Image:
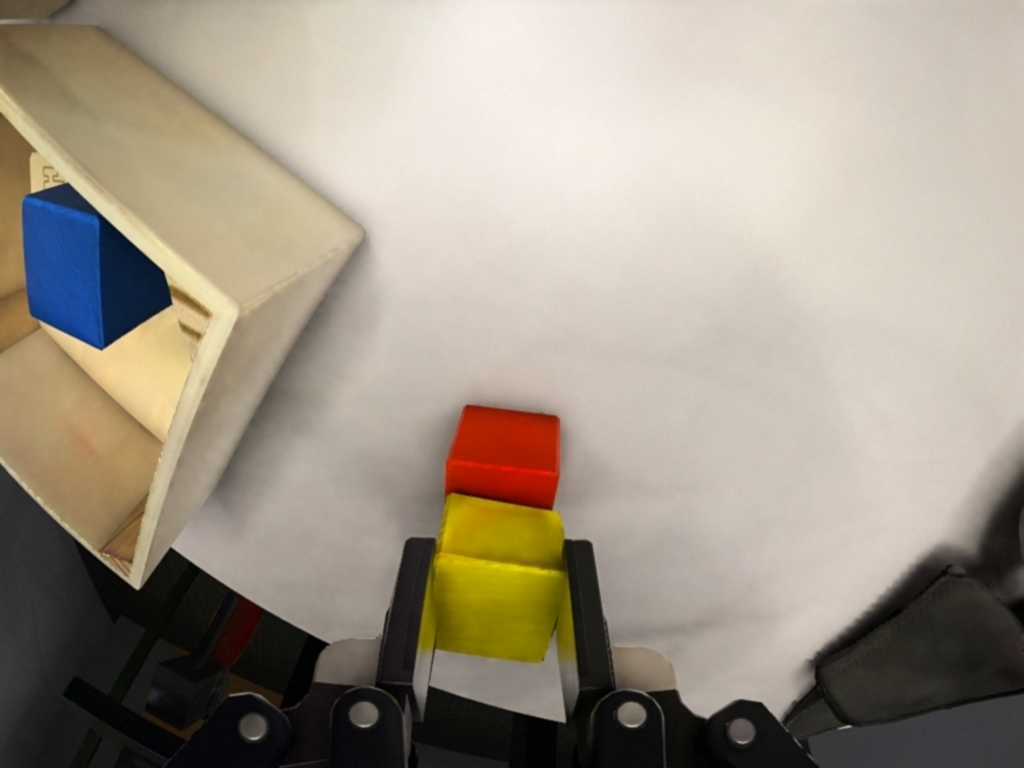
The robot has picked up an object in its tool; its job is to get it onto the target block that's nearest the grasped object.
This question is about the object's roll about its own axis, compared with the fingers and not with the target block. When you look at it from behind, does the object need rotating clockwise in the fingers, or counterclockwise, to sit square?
counterclockwise
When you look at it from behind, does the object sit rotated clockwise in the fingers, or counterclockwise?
clockwise
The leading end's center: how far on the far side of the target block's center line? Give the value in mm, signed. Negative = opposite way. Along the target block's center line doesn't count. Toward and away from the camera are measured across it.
+9
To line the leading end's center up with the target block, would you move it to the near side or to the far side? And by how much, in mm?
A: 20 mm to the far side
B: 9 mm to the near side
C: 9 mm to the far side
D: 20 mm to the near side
B
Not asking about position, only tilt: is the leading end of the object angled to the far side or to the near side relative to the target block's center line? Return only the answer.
far side
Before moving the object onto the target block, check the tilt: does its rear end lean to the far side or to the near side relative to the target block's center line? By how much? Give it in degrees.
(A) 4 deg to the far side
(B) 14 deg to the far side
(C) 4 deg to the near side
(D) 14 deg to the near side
D
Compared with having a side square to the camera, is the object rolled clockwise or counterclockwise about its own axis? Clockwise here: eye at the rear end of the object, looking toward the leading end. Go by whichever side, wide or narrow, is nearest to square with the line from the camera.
clockwise
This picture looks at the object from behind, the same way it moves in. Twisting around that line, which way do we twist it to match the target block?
Counterclockwise.
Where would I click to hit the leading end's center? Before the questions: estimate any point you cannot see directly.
(494, 547)
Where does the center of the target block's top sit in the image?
(497, 509)
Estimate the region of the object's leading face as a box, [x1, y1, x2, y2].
[432, 490, 562, 595]
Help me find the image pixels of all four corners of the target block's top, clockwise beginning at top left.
(444, 459), (560, 474), (544, 551), (443, 538)
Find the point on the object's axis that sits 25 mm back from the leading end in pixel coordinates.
(493, 608)
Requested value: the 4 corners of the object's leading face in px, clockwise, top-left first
(448, 490), (562, 510), (535, 595), (432, 579)
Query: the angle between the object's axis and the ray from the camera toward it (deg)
35 deg
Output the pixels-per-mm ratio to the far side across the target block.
2.6
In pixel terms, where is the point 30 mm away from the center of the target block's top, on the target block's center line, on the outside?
(483, 598)
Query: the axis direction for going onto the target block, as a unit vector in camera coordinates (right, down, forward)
[0.08, -0.48, 0.87]
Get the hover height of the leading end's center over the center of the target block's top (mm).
6 mm
